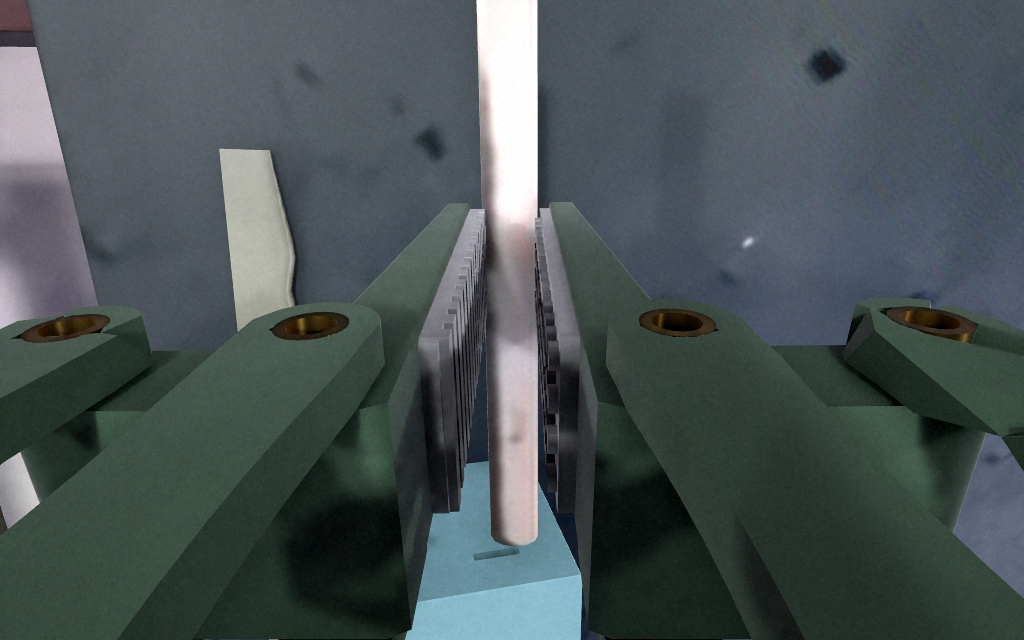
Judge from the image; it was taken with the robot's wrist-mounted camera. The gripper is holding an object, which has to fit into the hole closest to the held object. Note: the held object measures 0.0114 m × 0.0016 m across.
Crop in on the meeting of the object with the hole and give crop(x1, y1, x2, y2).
crop(320, 310, 650, 640)
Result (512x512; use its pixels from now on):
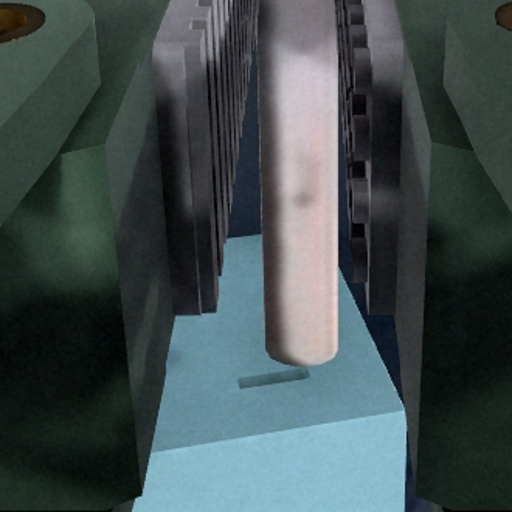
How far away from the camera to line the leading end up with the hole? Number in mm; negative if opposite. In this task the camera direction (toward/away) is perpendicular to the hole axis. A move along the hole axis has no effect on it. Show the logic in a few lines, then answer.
Leading end at (301, 364), hole at (273, 378)
Gap along the axis ≈ 12.9 mm
Pushed straight in, it lands at (302, 432)
Its miss has a component of 54.7 px nearer to the camera
Scale that way ≈ 4.19 px/mm
Offset = 54.7 / 4.19 = 13.1 mm
So: 13.1
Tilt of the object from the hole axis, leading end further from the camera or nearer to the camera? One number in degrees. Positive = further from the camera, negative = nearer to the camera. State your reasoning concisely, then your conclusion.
If it were straight, the object would be seen about 52° from end-on
It's seen about 53° from end-on
Its rear end leans 53 - 52 = 1° further from the camera, so its leading end points nearer to the camera
So: -1
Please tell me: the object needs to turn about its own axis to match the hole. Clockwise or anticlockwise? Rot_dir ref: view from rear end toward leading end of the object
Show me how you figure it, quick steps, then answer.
Across its leading end, its midline runs from (271, 364) to (332, 365)
Matched to the hole, that would run from (271, 369) to (331, 360)
So it's rolled about 14° clockwise
So: anticlockwise
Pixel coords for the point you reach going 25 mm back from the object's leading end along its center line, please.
(299, 221)
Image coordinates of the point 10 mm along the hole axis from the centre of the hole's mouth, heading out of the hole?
(272, 329)
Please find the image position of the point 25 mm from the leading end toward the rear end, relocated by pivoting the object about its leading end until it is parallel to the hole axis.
(300, 223)
